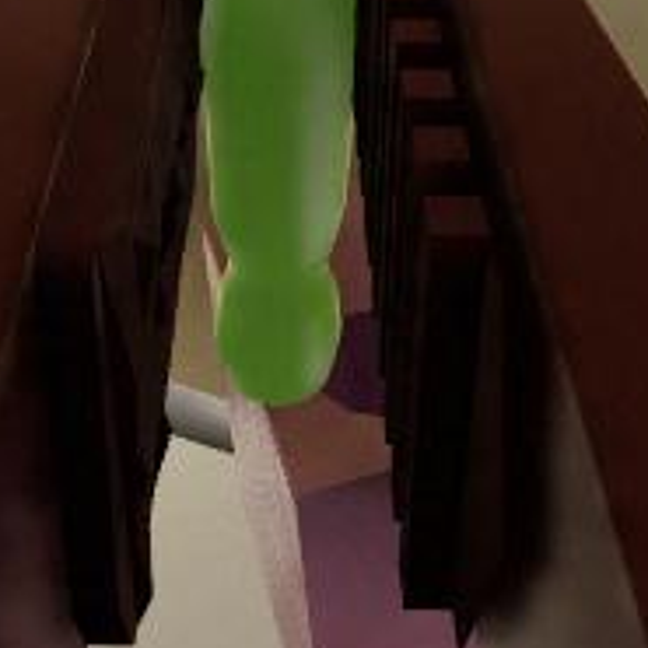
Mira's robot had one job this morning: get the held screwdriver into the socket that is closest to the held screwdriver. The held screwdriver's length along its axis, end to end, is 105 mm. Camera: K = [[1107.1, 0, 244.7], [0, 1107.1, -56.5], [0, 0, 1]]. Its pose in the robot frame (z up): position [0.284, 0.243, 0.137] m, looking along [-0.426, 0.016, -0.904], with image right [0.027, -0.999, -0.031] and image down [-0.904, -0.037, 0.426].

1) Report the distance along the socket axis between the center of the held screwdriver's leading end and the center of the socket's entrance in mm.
7 mm
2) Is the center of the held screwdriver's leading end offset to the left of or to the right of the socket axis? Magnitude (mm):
9 mm left
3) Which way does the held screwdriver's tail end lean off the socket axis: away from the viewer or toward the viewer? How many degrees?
1° toward
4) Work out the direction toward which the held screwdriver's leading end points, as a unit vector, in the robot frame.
[-1.00, -0.03, -0.02]
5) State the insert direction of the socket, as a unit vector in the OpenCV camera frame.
[0.10, 0.90, 0.42]
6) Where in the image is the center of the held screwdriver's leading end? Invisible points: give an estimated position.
(277, 366)
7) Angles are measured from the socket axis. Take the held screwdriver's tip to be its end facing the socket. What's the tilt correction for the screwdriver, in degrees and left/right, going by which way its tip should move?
5° right
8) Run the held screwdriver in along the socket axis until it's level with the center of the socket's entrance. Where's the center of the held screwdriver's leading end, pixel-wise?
(284, 430)
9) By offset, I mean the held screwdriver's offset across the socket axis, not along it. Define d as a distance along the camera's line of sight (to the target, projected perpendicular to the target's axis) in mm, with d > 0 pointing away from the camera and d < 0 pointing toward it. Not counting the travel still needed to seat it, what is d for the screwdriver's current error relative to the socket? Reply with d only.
-7
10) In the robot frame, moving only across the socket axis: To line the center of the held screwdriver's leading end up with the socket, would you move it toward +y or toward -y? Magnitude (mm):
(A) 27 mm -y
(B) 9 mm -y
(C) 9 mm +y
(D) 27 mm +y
B
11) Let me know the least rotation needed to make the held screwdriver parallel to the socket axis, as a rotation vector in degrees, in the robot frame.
[0, 1, 6]
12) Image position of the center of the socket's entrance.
(381, 359)
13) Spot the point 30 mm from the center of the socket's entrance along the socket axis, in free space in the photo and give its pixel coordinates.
(362, 76)
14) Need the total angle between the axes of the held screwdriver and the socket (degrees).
6
